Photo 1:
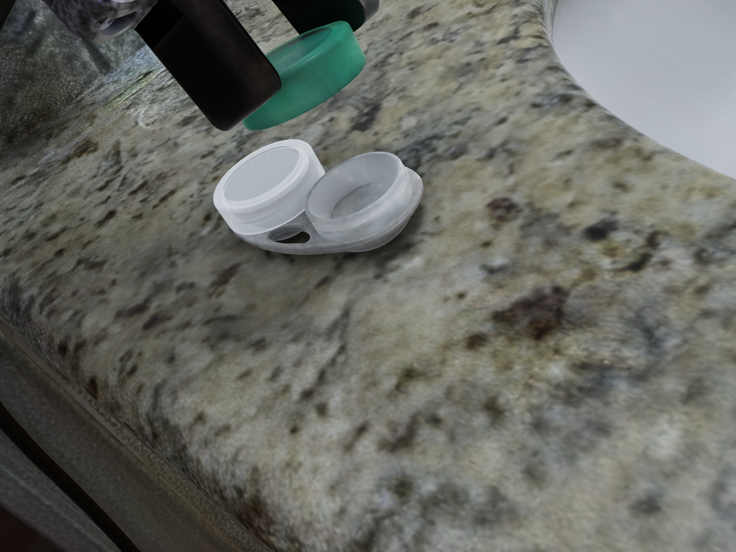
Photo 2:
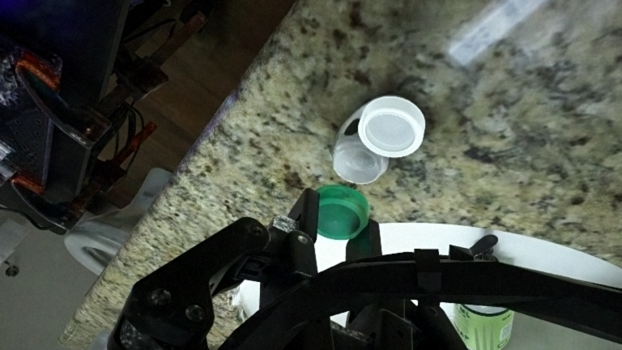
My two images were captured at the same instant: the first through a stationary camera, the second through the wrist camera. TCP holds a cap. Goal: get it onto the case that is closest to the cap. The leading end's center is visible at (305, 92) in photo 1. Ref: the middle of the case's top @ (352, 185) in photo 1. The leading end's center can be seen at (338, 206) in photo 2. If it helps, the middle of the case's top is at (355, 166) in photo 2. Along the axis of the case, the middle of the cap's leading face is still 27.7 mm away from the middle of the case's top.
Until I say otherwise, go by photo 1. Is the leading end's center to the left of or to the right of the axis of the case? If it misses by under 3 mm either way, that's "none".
none

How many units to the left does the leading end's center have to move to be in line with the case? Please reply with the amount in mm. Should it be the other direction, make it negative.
0.8

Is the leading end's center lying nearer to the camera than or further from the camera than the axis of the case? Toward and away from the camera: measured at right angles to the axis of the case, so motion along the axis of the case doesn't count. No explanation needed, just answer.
nearer

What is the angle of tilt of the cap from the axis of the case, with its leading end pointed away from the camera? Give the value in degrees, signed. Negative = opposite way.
-8

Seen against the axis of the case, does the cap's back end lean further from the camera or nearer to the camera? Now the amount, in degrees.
8° further

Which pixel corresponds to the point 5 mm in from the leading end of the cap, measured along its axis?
(293, 72)

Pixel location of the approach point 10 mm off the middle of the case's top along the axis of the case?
(334, 152)

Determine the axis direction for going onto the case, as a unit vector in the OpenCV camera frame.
[0.41, 0.70, 0.59]

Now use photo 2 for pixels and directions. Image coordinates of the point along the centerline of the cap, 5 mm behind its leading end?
(336, 214)

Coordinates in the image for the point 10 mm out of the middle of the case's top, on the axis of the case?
(351, 180)

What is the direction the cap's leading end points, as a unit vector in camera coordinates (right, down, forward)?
[0.17, -0.67, 0.72]

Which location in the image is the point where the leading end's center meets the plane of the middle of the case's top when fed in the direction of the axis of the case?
(351, 168)

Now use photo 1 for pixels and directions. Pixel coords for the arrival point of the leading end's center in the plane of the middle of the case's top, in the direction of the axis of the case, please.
(357, 188)
